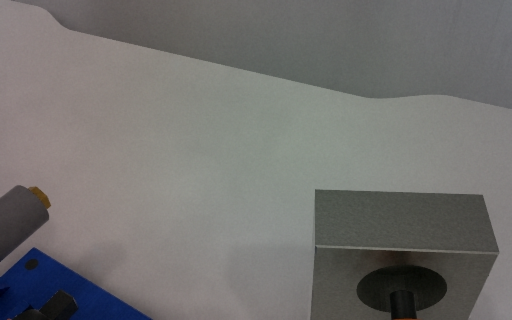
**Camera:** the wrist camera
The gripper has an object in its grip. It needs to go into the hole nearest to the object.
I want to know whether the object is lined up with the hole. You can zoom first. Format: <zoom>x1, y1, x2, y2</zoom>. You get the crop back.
<zoom>300, 140, 480, 320</zoom>
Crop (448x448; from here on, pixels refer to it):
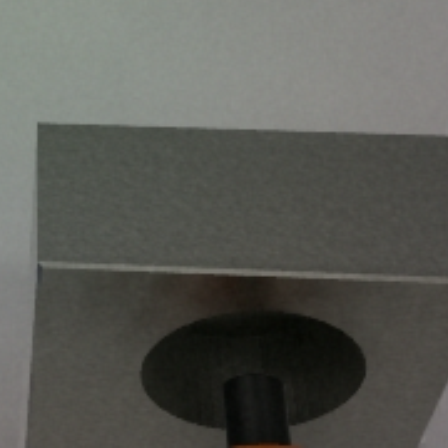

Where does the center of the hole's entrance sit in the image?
(251, 374)

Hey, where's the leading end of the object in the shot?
(252, 382)

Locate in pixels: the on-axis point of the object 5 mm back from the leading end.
(256, 415)

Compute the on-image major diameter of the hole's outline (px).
226 px

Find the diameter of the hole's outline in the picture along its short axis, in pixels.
119 px

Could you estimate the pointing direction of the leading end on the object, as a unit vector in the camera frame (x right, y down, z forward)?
[0.05, -0.83, 0.55]

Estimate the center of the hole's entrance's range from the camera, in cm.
21.3 cm

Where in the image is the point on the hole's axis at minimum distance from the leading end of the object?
(252, 382)

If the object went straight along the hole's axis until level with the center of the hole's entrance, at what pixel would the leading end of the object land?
(251, 373)

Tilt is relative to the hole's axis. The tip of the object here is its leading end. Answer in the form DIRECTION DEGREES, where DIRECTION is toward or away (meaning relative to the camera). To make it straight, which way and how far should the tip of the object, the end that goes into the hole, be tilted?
away 11.9

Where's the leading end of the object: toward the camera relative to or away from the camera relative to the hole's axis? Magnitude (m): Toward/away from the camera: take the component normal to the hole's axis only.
Toward, 0.0001 m

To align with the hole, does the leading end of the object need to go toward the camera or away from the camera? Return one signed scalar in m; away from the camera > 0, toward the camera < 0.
+0.0001

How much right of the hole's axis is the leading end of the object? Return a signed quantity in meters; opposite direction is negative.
0.0000
